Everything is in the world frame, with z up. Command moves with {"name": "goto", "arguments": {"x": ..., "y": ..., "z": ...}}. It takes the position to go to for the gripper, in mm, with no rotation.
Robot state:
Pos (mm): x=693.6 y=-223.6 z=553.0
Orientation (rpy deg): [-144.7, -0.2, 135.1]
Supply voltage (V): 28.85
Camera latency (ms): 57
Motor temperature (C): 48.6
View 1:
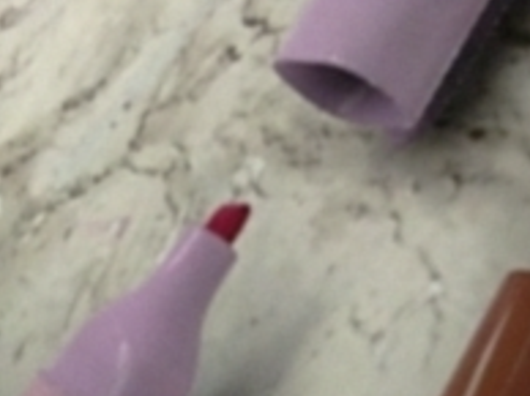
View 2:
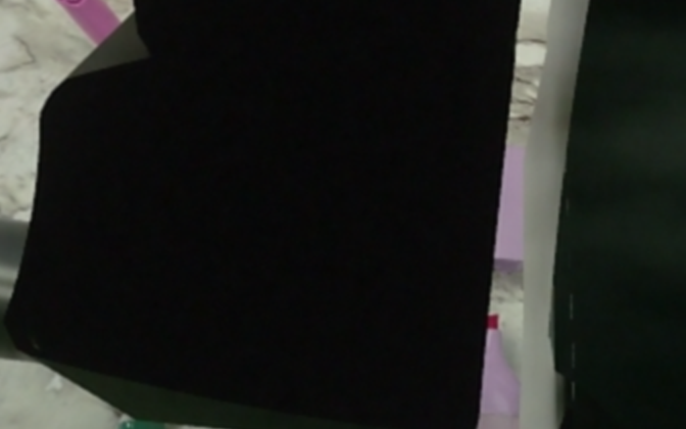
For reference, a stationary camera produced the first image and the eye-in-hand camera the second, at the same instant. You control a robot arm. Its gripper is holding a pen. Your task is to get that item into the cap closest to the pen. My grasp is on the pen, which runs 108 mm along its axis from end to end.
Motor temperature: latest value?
48.6 C

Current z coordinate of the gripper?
553.0
